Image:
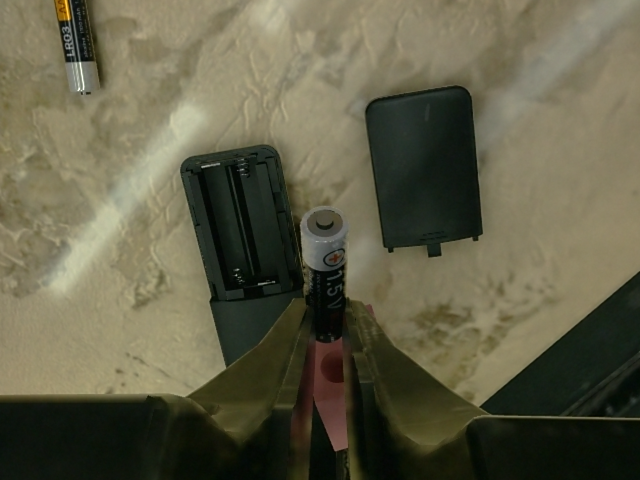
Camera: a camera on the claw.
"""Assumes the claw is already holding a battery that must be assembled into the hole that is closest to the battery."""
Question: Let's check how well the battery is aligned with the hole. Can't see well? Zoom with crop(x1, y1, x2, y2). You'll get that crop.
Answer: crop(220, 230, 430, 440)
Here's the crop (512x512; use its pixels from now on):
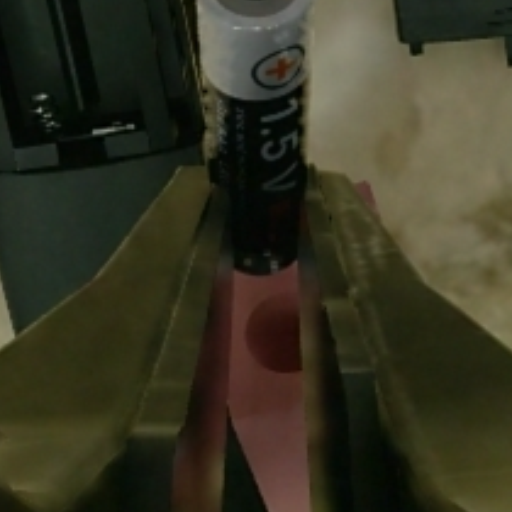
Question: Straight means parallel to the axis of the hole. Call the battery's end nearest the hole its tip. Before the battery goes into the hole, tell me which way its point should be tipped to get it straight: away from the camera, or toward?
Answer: Toward
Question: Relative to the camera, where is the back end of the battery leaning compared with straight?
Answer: Toward the camera
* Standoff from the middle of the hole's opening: 23.1 mm
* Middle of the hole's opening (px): (288, 331)
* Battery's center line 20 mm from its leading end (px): (257, 134)
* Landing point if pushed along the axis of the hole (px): (288, 333)
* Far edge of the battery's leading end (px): (248, 198)
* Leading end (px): (259, 237)
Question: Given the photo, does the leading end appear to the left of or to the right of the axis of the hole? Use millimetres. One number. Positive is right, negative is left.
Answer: -0.1
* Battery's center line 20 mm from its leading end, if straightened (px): (228, 133)
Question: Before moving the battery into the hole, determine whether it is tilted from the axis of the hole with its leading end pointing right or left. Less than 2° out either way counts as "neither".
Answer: Left
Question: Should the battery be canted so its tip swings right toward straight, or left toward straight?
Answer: Right
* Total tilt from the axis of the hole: 8.5°
